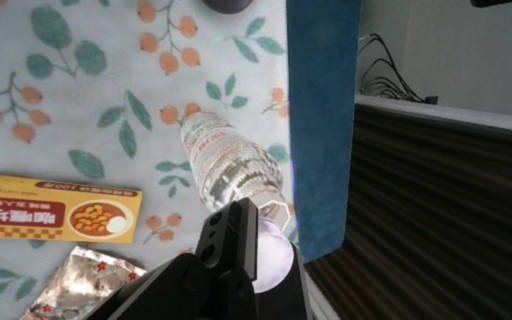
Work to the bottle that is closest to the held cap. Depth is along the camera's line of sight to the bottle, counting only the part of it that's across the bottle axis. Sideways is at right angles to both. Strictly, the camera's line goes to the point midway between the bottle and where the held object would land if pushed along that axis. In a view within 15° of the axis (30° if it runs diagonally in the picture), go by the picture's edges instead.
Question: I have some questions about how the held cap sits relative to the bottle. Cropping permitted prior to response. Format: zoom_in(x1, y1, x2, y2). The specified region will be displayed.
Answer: zoom_in(160, 140, 340, 320)
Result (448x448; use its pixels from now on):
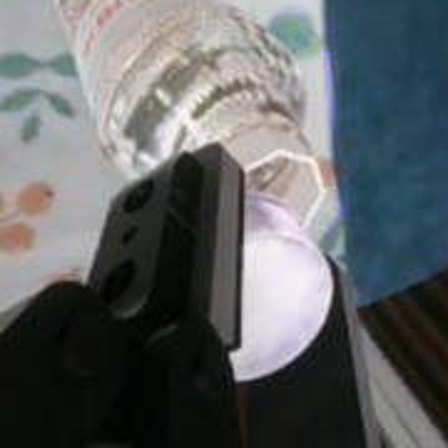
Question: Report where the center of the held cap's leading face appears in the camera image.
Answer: (231, 263)
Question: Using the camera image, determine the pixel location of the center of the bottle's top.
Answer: (274, 201)
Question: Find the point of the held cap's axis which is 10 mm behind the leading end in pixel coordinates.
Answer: (248, 297)
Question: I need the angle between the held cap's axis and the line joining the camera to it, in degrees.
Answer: 39°
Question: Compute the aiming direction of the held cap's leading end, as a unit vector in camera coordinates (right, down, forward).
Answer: [-0.31, -0.26, 0.92]
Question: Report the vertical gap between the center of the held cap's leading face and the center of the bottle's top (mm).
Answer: 12.3 mm
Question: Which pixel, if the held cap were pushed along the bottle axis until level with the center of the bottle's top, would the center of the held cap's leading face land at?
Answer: (211, 225)
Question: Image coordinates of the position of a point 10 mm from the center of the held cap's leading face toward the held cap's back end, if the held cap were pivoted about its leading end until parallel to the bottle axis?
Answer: (251, 301)
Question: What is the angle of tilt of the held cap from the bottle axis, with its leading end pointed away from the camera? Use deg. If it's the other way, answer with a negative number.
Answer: 6
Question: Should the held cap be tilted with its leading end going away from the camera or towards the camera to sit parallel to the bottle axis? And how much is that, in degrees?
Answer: towards, 6°
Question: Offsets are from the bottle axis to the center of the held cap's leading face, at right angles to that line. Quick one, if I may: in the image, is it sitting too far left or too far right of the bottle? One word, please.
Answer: left
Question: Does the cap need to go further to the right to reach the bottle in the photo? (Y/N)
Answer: Y
